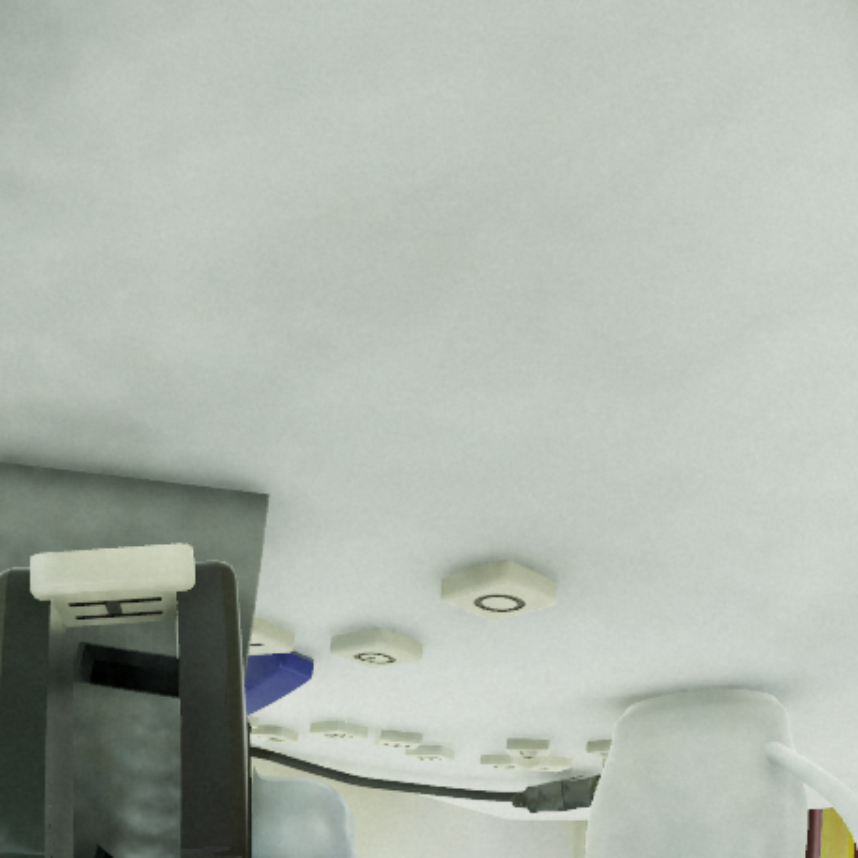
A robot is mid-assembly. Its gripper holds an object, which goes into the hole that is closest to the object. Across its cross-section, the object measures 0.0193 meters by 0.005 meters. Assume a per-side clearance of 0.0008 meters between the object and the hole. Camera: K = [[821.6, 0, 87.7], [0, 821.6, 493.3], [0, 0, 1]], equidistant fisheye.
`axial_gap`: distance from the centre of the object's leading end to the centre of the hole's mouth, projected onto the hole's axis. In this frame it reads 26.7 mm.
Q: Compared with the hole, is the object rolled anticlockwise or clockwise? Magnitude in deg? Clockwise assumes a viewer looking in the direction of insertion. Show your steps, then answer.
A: Across its leading end, its midline runs from [51, 612] to [190, 602]
Matched to the hole, that would run from [52, 596] to [190, 618]
So it's rolled about 13° anticlockwise
Final answer: Anticlockwise, 13 degrees
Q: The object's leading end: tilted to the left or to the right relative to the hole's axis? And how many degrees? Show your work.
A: Leading end at [120, 607]
10 mm back along its center line: [116, 588]
If it were straight, that would be at [112, 584]
The difference has a component of 3.4 px to the right
At about 7.95 px/mm, that's 3.4 / 7.95 = 0.4 mm
Its back end leans asin(0.4 / 10) = 2° that way, so its leading end points to the left
Final answer: Left, 2 degrees
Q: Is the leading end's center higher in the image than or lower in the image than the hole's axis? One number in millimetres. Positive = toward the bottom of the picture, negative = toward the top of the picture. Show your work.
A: Leading end at [120, 607], hole at [141, 671]
Gap along the axis ≈ 26.7 mm
Pushed straight in, it lands at [137, 654]
Its miss has a component of 18.0 px toward the top of the picture
Scale that way ≈ 5.8 px/mm
Offset = 18.0 / 5.8 = 3.1 mm
Final answer: -3.1
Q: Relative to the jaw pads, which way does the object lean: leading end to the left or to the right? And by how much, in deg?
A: 0 degrees
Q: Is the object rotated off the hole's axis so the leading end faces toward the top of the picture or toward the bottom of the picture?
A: Up
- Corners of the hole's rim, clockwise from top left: [84, 643], [206, 662], [200, 699], [77, 680]
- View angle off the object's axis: 14 degrees
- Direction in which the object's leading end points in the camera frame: [0.10, 0.37, 0.93]
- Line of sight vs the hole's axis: 13 degrees
